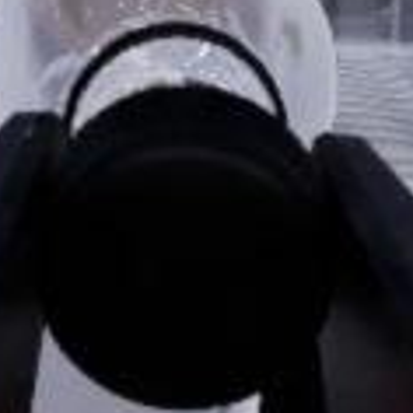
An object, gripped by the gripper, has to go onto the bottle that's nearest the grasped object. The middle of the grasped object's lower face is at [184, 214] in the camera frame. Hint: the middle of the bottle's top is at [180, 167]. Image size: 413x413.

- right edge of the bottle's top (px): [278, 145]

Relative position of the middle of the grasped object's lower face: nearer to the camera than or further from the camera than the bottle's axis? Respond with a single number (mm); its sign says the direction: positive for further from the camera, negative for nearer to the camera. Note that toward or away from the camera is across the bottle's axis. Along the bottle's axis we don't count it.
0

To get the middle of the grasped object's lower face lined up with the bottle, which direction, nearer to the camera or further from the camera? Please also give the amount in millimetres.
0 mm

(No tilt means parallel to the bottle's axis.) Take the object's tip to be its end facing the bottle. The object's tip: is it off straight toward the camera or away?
Toward, by 11°.

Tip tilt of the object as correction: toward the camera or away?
As correction, the tip should be tilted 11° away from the camera.
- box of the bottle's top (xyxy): [79, 65, 280, 270]
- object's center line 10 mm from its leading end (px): [184, 272]
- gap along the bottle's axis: 16 mm
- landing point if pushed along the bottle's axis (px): [175, 167]

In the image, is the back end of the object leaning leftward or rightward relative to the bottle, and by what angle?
Leftward, 6°
